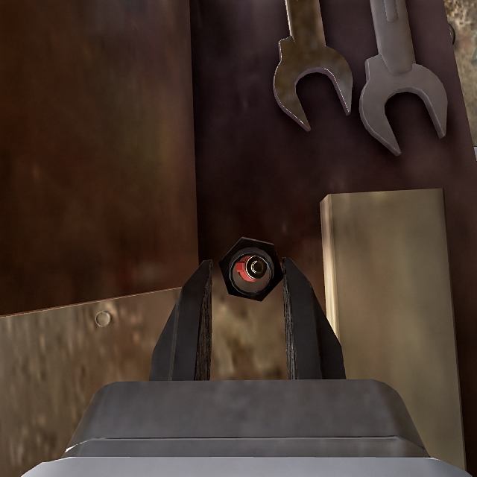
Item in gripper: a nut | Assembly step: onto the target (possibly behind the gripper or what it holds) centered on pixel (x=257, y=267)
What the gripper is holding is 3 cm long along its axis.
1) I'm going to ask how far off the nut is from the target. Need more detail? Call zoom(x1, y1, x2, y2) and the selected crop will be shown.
zoom(210, 220, 310, 320)
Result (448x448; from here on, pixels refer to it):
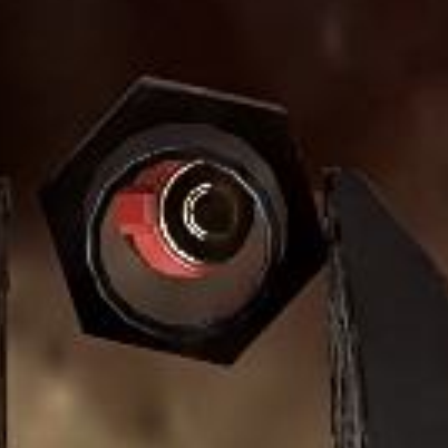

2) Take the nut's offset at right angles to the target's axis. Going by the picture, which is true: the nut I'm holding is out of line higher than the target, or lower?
higher

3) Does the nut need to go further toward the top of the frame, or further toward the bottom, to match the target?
Further toward the bottom

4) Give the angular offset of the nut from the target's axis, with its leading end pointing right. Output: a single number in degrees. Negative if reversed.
-0.8

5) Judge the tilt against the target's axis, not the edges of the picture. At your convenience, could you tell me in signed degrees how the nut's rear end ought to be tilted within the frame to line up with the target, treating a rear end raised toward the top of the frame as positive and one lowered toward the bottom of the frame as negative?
+5.1°

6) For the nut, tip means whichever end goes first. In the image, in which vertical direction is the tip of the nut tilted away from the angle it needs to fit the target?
Up

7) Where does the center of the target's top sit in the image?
(212, 212)

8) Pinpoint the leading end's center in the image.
(185, 206)

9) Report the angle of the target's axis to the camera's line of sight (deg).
0.5°

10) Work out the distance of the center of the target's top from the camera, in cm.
18.9 cm

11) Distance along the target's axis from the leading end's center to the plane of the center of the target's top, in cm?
Can't tell exactly when looking along the axis: roughly 0.70 to 2.70 cm. A side view would help.

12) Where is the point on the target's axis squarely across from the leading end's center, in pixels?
(211, 213)

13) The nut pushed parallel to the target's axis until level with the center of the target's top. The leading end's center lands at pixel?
(188, 205)

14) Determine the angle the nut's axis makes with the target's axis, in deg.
5.2°
